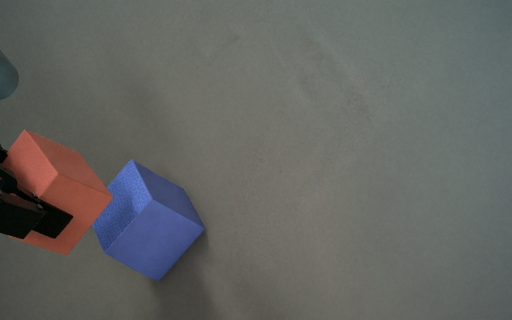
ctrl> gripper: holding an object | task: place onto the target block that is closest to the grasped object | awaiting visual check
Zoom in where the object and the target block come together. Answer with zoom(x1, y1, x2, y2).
zoom(10, 100, 230, 320)
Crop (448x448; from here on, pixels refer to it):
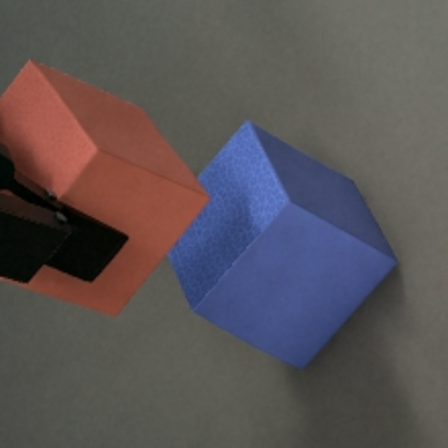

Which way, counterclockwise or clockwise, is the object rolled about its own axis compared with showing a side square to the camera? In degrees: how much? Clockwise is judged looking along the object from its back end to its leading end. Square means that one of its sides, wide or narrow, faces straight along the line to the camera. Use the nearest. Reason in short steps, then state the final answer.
Across its leading end, its midline runs from (82, 273) to (177, 151)
Square to the camera, that would run from (98, 287) to (160, 139)
So it's rolled about 22° clockwise
Answer: Clockwise, 22 deg

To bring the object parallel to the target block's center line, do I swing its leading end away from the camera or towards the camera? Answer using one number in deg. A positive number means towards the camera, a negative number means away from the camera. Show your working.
Leading end at (129, 213)
50 mm back along its center line: (33, 174)
If it were straight, that would be at (26, 157)
The difference has a component of 12.3 px towards the camera
At about 1.3 px/mm, that's 12.3 / 1.3 = 9.5 mm
Its back end leans asin(9.5 / 50) = 11° that way, so its leading end points away from the camera
Answer: 11

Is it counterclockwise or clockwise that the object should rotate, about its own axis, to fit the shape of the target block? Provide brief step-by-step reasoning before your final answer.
Across its leading end, its midline runs from (82, 273) to (177, 151)
Matched to the target block, that would run from (80, 270) to (179, 154)
So it's rolled about 4° counterclockwise
Answer: Clockwise

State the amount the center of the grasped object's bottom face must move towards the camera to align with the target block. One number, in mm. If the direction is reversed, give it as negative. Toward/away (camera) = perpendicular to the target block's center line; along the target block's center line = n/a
-13.6

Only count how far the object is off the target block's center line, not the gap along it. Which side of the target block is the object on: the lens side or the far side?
the lens side

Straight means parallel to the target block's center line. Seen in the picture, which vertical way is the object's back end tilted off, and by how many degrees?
Down, 5°

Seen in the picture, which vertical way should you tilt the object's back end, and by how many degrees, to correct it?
Up, 5°

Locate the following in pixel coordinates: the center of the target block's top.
(219, 213)

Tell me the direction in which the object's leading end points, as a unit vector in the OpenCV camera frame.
[0.60, 0.31, 0.74]

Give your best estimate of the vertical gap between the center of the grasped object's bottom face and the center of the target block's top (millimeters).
43.7 mm

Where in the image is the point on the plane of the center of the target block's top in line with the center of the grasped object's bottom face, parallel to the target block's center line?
(214, 259)

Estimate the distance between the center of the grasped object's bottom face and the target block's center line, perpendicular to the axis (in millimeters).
21.5 mm

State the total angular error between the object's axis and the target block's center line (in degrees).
12 deg
